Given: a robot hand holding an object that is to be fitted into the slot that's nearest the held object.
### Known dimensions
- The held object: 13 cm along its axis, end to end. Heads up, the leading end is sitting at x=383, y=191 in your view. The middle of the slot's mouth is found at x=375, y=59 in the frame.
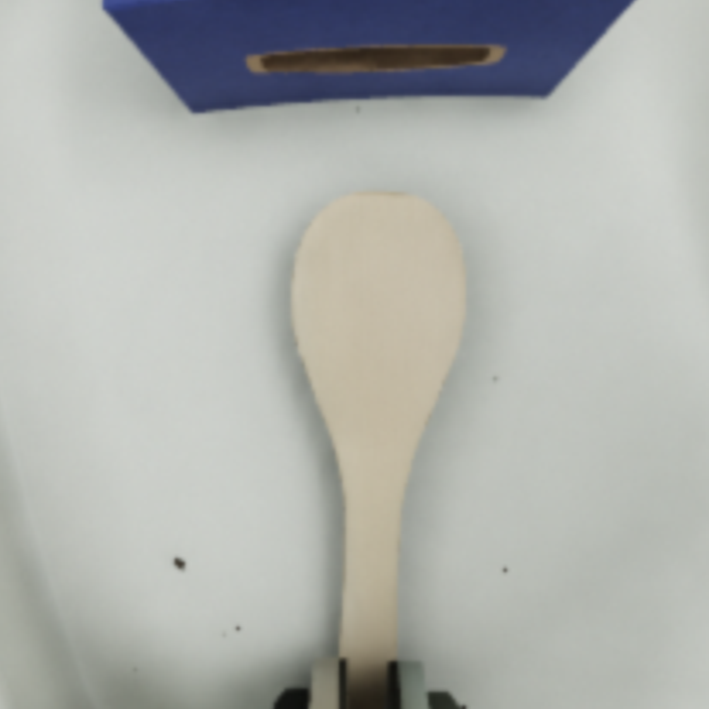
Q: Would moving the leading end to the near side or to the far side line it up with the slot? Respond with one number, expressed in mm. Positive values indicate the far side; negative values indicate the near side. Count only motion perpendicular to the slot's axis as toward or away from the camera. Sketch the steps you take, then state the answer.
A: Leading end at x=383, y=191, slot at x=375, y=59
Gap along the axis ≈ 19.7 mm
Pushed straight in, it lands at x=376, y=84
Its miss has a component of 24.6 px to the far side
Scale that way ≈ 2.11 px/mm
Offset = 24.6 / 2.11 = 11.7 mm
=> -11.7

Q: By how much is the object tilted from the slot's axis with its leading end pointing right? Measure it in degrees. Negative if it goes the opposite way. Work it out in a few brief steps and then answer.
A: Leading end at x=383, y=191
50 mm back along its center line: x=374, y=478
If it were straight, that would be at x=398, y=480
The difference has a component of 24.5 px left
At about 5.69 px/mm, that's 24.5 / 5.69 = 4.3 mm
Its tail end leans asin(4.3 / 50) = 5° that way, so its leading end points right
=> 5

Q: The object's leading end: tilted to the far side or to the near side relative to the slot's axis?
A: Near side

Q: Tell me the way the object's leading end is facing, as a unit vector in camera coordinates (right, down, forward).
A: [0.03, -0.98, -0.18]

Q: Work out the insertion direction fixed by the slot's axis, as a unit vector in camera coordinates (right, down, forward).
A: [-0.05, -0.99, -0.15]

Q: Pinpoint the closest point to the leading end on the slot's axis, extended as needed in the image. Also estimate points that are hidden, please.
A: x=382, y=177

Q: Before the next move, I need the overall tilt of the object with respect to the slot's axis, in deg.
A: 5
